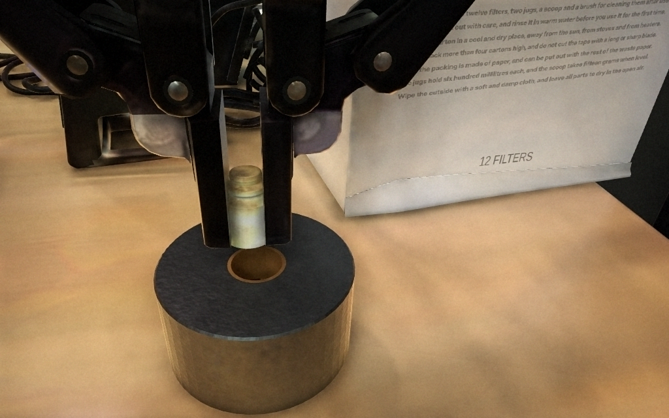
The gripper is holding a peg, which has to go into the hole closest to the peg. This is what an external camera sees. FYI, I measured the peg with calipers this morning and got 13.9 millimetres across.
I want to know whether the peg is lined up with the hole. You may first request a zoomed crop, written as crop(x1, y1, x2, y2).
crop(140, 120, 310, 290)
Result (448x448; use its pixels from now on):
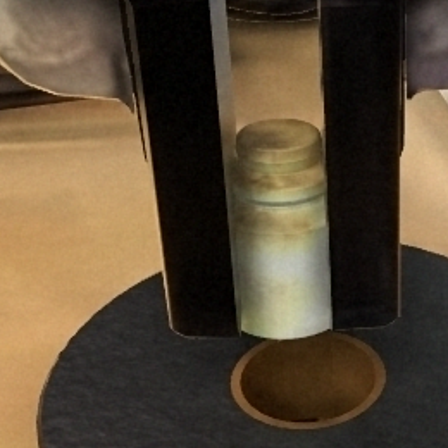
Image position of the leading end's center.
(288, 309)
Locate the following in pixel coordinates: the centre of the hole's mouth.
(308, 377)
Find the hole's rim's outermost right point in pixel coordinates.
(376, 371)
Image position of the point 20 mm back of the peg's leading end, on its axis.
(278, 139)
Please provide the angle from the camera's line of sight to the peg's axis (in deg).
59.7°
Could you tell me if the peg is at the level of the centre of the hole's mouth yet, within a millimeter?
no
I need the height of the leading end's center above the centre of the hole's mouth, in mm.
6.7 mm
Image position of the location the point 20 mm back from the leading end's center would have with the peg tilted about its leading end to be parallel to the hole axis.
(277, 149)
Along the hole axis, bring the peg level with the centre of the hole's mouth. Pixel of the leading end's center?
(291, 357)
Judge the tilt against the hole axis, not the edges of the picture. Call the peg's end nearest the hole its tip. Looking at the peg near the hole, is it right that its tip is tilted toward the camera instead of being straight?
Yes
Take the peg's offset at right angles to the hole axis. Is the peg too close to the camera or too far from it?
Too far
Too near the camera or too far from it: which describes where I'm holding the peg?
Too far from it.
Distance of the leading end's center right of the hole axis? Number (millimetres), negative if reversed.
-1.7
